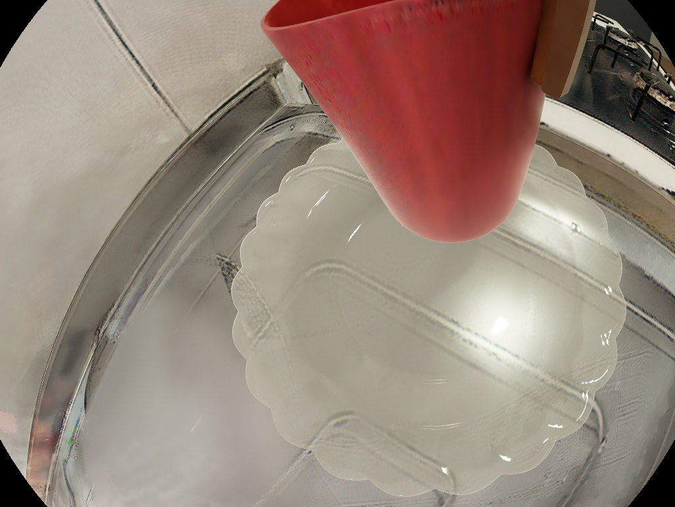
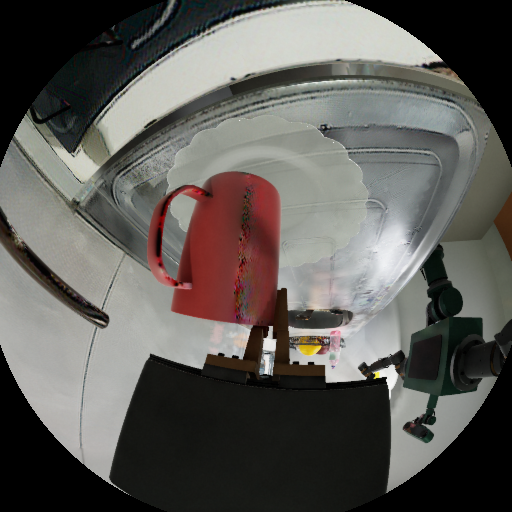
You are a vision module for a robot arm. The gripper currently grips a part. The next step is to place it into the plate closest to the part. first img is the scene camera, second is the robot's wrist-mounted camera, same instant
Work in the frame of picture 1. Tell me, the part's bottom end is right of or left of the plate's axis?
Right
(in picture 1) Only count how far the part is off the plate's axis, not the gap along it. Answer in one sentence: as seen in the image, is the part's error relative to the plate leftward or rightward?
Its error is rightward.
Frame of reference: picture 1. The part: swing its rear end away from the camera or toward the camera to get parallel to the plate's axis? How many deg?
Away, 9.4 degrees
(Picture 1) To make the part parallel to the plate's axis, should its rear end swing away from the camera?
Yes
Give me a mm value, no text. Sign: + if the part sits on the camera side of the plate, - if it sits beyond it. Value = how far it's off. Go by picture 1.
-40.6
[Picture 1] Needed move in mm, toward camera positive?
40.6 mm
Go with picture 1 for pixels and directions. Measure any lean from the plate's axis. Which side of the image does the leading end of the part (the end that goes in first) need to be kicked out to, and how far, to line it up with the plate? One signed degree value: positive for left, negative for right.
6.7°
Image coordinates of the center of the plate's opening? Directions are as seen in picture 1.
(434, 252)
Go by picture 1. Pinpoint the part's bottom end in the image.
(449, 178)
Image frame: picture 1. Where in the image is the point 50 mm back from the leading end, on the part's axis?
(437, 105)
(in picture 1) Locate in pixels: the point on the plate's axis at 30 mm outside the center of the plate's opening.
(436, 215)
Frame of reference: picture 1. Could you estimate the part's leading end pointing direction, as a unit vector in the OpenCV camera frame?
[0.42, 0.32, 0.85]
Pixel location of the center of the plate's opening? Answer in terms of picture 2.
(263, 218)
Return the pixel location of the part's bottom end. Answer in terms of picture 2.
(240, 197)
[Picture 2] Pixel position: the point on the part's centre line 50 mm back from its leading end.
(231, 248)
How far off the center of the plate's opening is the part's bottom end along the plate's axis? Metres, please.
0.0074 m
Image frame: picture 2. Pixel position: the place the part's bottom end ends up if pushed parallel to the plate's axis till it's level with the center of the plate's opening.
(241, 192)
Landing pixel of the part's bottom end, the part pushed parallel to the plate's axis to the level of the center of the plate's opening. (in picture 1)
(449, 187)
